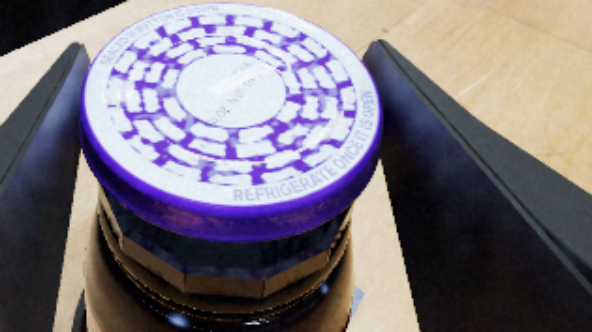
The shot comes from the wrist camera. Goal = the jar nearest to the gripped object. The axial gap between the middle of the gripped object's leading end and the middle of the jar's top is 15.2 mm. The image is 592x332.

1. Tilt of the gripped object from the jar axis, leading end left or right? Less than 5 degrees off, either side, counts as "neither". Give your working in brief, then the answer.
Leading end at (229, 111)
10 mm back along its center line: (231, 77)
If it were straight, that would be at (232, 77)
The difference has a component of 0.7 px left
At about 4.63 px/mm, that's 0.7 / 4.63 = 0.2 mm
Its upper end leans asin(0.2 / 10) = 1° that way, so its leading end points right
Final answer: neither
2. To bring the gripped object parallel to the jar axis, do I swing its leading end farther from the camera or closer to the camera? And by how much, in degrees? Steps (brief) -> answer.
Leading end at (229, 111)
10 mm back along its center line: (231, 77)
If it were straight, that would be at (232, 77)
The difference has a component of 0.4 px closer to the camera
At about 3.01 px/mm, that's 0.4 / 3.01 = 0.1 mm
Its upper end leans asin(0.1 / 10) = 1° that way, so its leading end points farther from the camera
Final answer: 1 degree closer
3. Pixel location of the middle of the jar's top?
(227, 160)
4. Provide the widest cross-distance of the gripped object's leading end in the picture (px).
302
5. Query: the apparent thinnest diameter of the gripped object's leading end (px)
218
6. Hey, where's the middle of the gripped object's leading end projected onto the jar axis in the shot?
(232, 113)
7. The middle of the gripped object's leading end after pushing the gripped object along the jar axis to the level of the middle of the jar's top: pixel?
(225, 158)
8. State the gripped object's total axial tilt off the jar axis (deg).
1
